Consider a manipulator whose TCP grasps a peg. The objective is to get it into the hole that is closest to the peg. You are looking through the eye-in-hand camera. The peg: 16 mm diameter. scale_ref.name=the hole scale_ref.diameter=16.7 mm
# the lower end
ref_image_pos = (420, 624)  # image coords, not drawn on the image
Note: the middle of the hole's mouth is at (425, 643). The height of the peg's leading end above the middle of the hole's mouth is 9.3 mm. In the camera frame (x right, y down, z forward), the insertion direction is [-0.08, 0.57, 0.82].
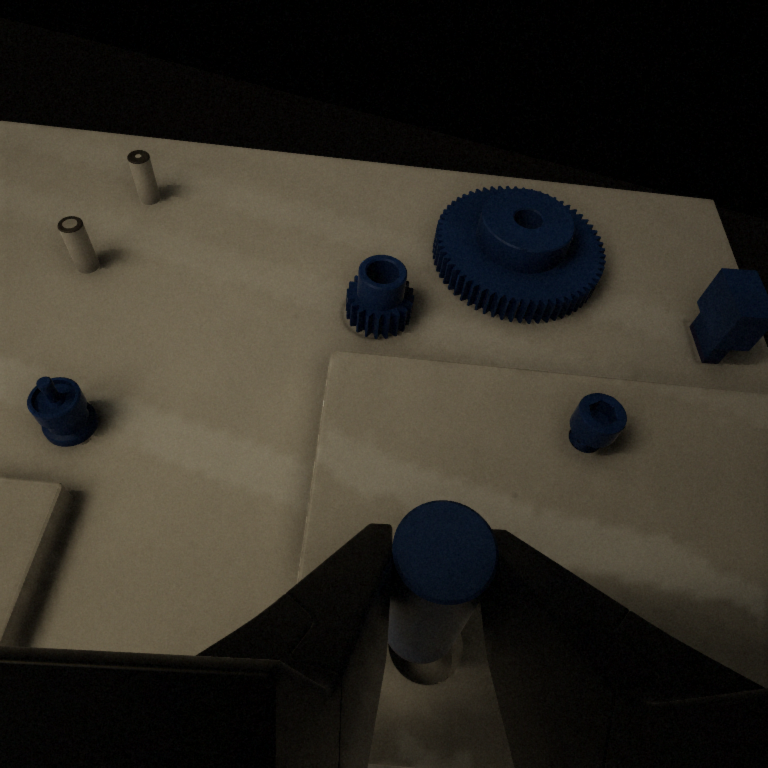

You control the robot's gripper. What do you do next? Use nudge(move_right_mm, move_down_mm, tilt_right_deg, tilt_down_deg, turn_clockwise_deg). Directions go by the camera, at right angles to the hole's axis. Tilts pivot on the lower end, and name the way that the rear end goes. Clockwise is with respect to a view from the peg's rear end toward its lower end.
nudge(2.4, 2.0, 3, -1, 0)
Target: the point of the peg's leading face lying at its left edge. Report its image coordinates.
(383, 623)
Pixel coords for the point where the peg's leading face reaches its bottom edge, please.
(421, 664)
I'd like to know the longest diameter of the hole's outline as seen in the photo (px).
79 px
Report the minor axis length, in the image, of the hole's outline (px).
72 px
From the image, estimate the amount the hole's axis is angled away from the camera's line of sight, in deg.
14 degrees
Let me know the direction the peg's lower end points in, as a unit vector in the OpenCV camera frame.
[-0.03, 0.55, 0.83]
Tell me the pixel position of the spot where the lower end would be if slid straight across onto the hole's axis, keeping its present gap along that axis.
(431, 634)
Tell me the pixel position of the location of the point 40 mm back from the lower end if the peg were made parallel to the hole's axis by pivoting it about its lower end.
(451, 564)
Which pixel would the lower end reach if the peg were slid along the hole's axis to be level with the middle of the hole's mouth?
(415, 633)
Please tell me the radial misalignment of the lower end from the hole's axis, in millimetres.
3.1 mm
